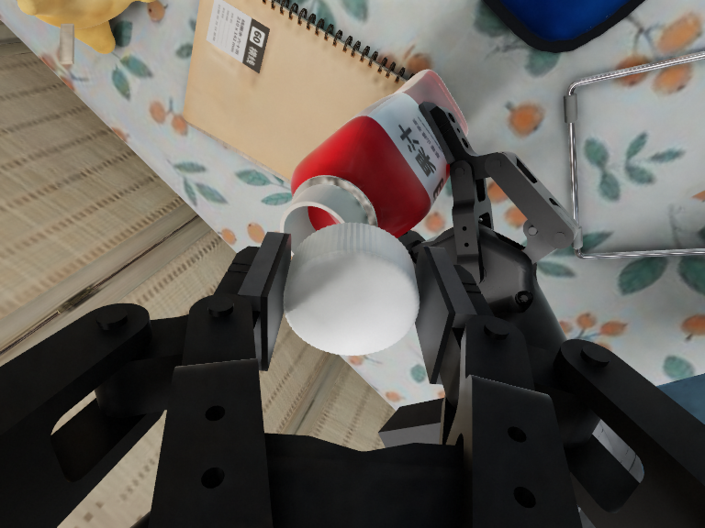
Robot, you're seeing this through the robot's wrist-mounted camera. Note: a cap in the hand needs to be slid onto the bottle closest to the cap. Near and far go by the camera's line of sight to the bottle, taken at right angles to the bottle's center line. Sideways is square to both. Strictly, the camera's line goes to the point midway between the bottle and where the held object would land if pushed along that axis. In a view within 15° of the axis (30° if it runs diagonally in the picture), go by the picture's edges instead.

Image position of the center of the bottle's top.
[315, 239]

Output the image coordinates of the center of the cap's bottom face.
[351, 276]

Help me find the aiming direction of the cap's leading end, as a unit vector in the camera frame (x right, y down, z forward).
[0.01, -0.57, 0.82]

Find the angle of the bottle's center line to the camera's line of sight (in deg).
41 degrees

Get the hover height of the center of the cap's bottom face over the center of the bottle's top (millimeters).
24 mm

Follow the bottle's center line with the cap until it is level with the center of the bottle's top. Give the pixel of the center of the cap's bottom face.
[375, 240]

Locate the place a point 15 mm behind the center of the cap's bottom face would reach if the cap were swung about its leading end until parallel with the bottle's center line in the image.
[333, 305]

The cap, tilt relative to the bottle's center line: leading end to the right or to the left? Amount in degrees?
left, 17 degrees

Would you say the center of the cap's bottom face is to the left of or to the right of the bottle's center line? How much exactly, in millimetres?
right, 18 mm

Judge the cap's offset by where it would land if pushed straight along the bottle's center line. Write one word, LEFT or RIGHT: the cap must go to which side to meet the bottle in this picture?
LEFT

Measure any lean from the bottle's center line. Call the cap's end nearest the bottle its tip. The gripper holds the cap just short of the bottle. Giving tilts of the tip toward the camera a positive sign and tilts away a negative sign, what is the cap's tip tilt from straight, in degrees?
-12°

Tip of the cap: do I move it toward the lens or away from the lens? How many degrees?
Toward the lens, 12°

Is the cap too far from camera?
No

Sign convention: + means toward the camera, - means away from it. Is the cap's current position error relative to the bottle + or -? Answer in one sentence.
The error is +.
